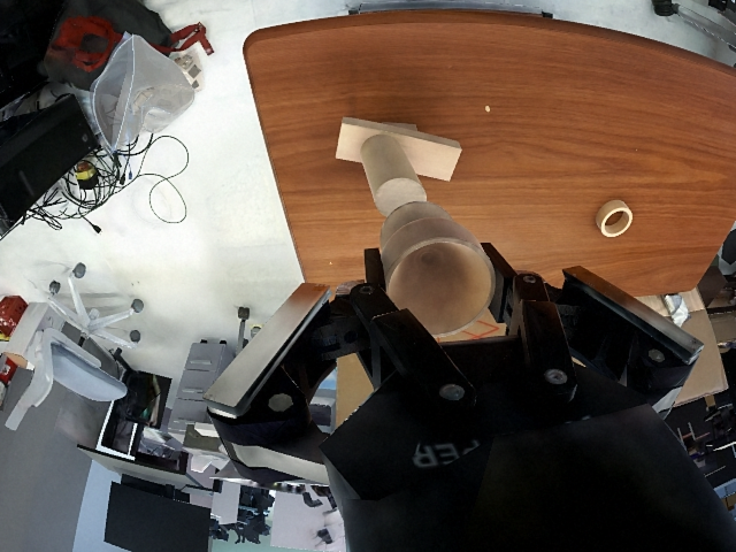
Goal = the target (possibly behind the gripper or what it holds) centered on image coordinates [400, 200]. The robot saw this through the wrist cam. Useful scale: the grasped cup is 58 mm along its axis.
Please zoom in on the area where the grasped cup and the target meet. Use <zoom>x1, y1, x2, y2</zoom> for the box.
<zoom>260, 120, 550, 410</zoom>
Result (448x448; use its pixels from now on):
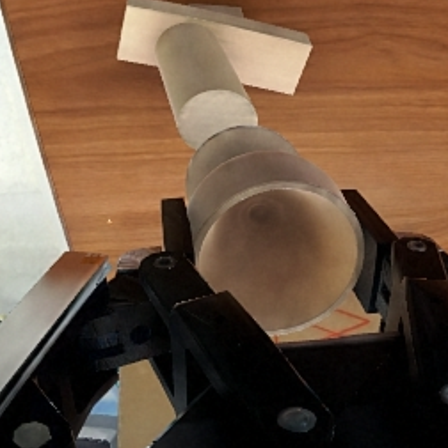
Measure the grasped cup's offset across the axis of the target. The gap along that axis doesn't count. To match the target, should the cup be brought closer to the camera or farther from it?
Closer
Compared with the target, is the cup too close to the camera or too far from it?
Too far
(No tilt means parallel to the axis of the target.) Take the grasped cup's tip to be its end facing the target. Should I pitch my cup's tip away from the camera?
No.
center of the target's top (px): [217, 123]
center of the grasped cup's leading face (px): [244, 180]
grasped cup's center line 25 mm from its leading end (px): [257, 211]
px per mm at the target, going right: 2.6
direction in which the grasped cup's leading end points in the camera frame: [-0.03, -0.47, 0.88]
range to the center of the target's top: 22.4 cm
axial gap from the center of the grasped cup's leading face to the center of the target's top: 34.1 mm
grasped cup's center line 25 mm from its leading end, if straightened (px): [251, 232]
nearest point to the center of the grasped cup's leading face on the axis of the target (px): [222, 180]
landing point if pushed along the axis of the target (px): [236, 124]
